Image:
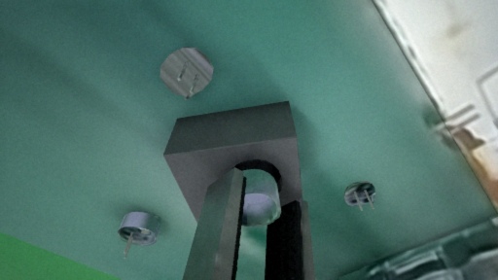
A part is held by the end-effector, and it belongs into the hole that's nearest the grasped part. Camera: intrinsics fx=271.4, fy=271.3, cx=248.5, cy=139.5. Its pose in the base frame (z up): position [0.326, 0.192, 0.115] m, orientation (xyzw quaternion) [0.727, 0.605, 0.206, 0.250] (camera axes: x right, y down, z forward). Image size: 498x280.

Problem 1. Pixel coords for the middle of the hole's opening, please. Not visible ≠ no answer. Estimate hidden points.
(256, 181)
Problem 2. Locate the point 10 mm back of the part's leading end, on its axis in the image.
(254, 205)
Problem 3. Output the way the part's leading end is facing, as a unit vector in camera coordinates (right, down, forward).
[-0.04, -0.66, 0.75]
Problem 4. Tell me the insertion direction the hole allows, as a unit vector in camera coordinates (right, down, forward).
[0.00, -0.61, 0.79]
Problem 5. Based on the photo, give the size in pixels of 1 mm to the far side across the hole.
1.4
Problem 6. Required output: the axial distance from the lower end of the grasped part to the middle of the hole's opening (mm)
4 mm
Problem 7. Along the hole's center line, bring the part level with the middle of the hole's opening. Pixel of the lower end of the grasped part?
(252, 180)
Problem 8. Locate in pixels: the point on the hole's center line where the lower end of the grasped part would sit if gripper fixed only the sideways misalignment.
(256, 188)
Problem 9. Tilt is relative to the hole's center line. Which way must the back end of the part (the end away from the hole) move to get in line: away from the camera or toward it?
Toward it
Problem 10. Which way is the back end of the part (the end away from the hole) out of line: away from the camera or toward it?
Away from the camera
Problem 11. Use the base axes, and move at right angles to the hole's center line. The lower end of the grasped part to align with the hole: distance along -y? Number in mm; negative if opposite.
-1
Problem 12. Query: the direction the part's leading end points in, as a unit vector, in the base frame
[-0.07, -0.03, -1.00]
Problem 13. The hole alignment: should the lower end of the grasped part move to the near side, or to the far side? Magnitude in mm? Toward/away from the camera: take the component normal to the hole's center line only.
far side, 1 mm
